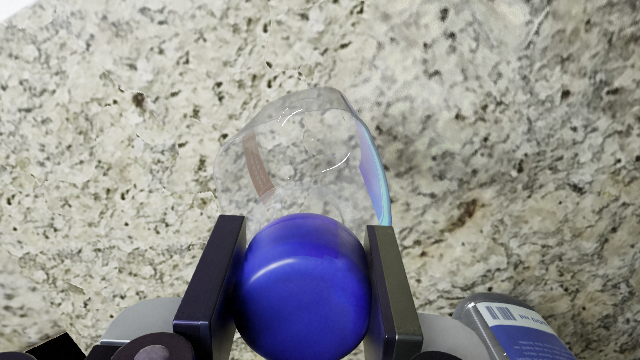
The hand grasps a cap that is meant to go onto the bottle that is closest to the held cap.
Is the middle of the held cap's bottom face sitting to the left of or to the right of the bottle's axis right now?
right

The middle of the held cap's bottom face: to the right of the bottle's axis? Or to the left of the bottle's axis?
right

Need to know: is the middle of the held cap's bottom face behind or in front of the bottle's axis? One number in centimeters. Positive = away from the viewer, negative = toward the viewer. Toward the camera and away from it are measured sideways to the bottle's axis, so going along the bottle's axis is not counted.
-0.03

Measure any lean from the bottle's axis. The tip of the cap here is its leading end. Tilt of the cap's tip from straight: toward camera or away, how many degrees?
Toward, 2.2°

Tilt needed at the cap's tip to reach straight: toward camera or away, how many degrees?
Away, 2.2°

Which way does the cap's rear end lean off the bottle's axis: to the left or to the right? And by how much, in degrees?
0.6° left
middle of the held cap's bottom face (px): (305, 268)
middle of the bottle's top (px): (301, 238)
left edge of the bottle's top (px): (249, 234)
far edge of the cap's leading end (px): (301, 320)
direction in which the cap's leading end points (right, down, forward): [0.01, -0.33, 0.95]
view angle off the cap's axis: 31.3°
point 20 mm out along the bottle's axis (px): (297, 272)
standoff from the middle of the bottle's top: 1.83 cm
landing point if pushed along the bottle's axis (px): (307, 237)
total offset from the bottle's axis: 0.19 cm
